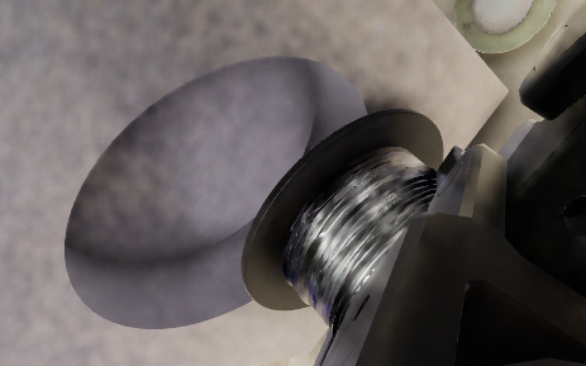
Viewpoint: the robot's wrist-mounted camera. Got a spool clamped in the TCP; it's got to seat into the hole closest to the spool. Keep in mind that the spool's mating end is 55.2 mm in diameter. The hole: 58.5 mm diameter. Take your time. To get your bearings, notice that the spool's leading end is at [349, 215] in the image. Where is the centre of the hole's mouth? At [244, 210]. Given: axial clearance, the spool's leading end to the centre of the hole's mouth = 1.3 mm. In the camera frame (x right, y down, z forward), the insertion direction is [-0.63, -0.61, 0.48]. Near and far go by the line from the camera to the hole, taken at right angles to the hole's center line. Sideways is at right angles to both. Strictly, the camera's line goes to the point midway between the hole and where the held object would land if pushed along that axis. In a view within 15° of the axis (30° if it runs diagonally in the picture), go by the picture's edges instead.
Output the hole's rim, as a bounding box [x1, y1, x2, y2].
[65, 56, 369, 329]
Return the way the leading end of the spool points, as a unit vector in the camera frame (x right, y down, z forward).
[-0.62, -0.61, 0.48]
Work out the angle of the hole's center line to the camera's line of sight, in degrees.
52°
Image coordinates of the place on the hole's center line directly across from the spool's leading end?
[248, 214]
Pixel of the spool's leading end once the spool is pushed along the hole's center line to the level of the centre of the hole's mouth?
[345, 212]
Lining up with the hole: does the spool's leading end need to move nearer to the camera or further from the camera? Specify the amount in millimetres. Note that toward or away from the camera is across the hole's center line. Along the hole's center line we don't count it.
Nearer, 25.2 mm
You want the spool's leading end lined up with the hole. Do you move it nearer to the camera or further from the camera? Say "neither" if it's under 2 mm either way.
Nearer
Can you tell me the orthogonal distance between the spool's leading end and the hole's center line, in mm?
29.0 mm
